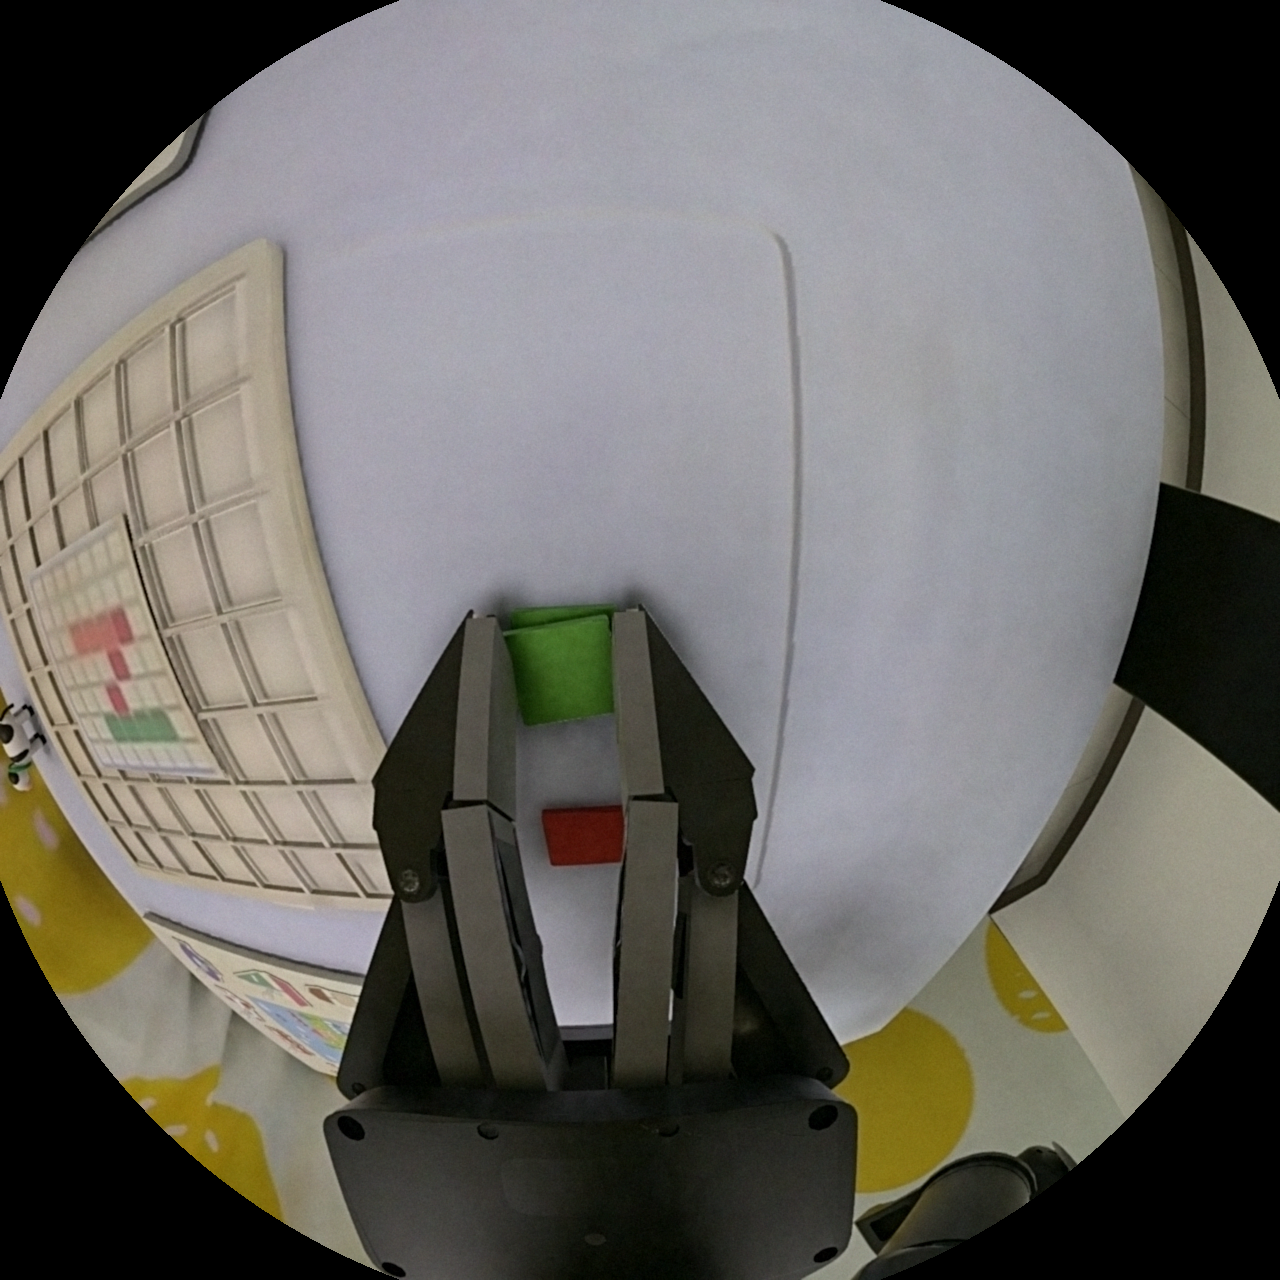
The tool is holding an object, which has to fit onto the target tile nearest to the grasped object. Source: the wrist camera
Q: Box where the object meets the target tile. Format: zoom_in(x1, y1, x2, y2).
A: zoom_in(450, 540, 640, 730)
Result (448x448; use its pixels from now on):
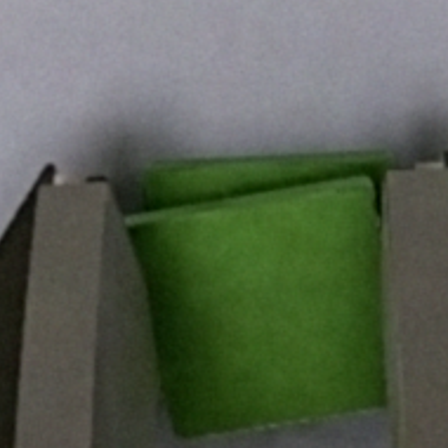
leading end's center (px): (268, 307)
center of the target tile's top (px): (274, 279)
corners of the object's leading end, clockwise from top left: (117, 216), (370, 173), (409, 390), (179, 426)
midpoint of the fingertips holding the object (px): (259, 260)
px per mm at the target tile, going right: 9.5
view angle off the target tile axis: 26°
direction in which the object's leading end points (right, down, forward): [-0.11, -0.43, 0.90]
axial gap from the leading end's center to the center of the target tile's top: 2.6 mm
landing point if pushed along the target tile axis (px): (268, 296)
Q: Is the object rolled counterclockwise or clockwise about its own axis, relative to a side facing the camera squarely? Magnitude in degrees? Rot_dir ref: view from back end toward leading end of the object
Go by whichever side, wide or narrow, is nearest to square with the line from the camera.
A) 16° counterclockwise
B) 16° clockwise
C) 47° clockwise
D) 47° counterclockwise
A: A
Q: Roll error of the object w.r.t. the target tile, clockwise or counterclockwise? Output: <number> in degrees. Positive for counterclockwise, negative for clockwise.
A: +8
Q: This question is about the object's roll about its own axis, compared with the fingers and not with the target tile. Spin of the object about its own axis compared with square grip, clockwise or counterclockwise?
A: counterclockwise
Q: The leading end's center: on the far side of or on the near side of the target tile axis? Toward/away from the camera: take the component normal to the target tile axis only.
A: far side
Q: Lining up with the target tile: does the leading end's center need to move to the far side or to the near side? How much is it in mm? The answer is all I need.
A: near side, 2.0 mm
